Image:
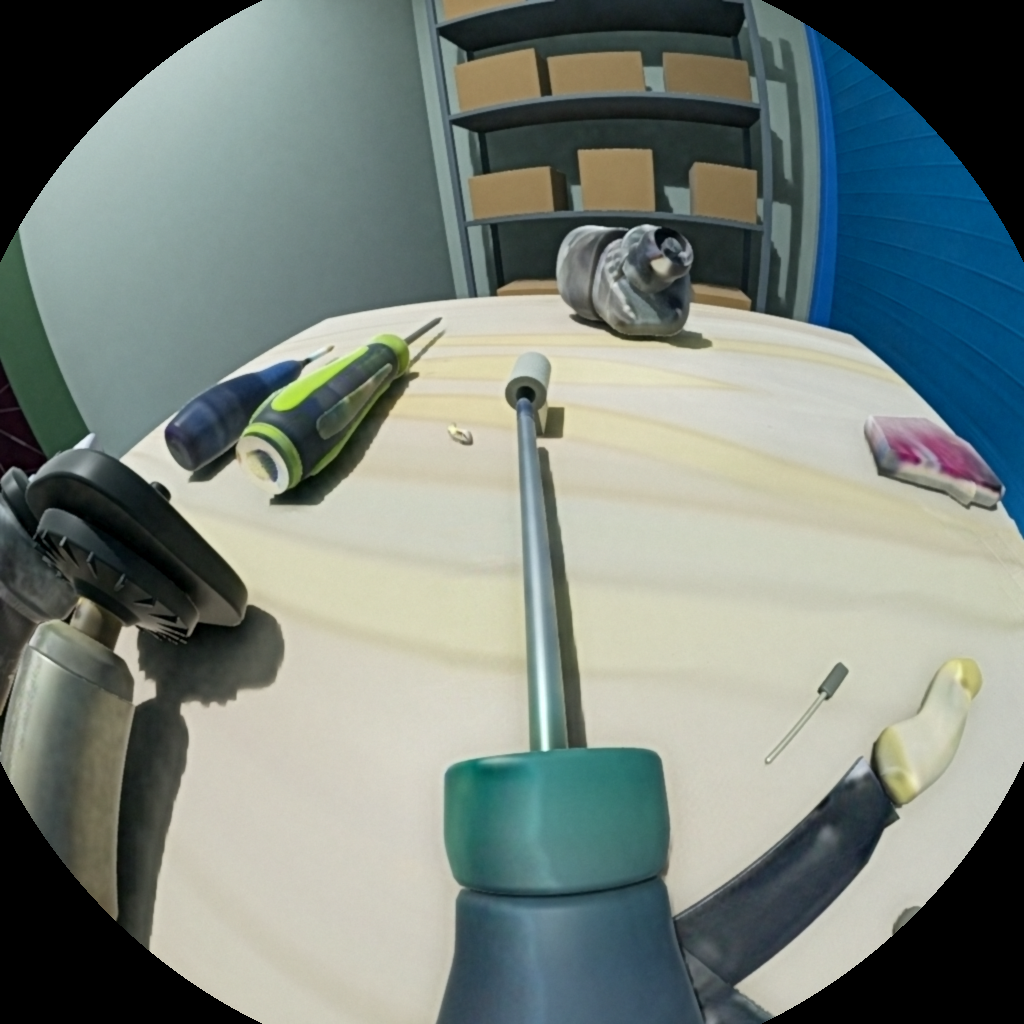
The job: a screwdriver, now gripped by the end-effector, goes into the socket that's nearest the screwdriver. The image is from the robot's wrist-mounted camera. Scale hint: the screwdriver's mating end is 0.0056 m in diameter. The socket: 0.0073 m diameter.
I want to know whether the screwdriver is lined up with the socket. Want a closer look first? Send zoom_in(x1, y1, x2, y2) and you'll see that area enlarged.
zoom_in(470, 350, 570, 450)
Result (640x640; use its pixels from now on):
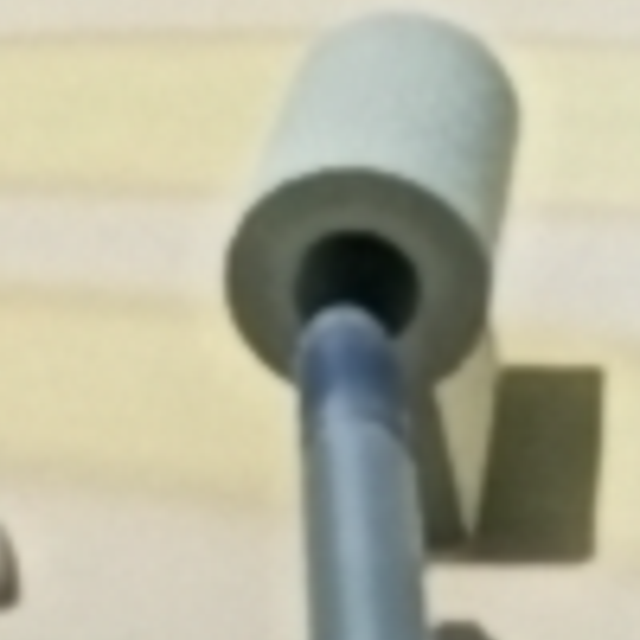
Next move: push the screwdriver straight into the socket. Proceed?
Not yet. Swing the screwdriver's back end 9° left and 3° farther from the camera, pivoting on its leading end. Then push it straight in.
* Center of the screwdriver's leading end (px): (343, 335)
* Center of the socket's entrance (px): (355, 288)
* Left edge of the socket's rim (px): (291, 271)
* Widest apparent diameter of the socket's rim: 132 px
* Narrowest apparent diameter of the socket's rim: 116 px
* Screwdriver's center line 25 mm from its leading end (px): (363, 576)
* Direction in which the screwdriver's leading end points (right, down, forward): [-0.01, -0.67, 0.74]
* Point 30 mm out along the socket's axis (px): (275, 570)
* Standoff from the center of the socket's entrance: 5.8 mm
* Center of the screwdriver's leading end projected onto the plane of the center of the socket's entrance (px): (356, 289)
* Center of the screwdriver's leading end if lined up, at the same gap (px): (342, 334)
